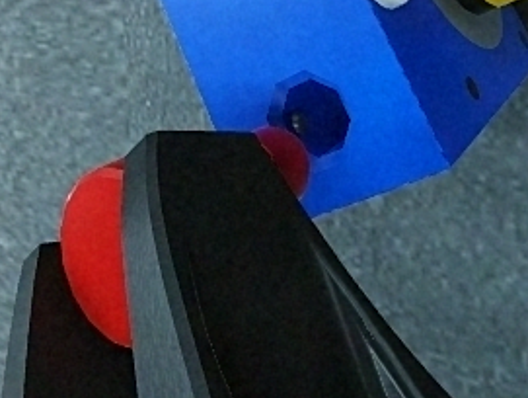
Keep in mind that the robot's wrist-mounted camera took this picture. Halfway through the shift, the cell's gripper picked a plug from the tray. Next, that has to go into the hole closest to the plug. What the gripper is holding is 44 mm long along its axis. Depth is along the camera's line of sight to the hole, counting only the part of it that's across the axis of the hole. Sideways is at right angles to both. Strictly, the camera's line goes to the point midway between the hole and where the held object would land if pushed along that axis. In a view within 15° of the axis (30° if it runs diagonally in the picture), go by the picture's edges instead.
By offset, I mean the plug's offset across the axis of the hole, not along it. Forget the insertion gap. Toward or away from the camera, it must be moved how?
Away from the camera
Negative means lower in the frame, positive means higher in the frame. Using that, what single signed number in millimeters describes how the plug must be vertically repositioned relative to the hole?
+4.0 mm
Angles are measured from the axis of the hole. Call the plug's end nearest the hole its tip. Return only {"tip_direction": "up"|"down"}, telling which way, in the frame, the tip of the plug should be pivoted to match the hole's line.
{"tip_direction": "up"}
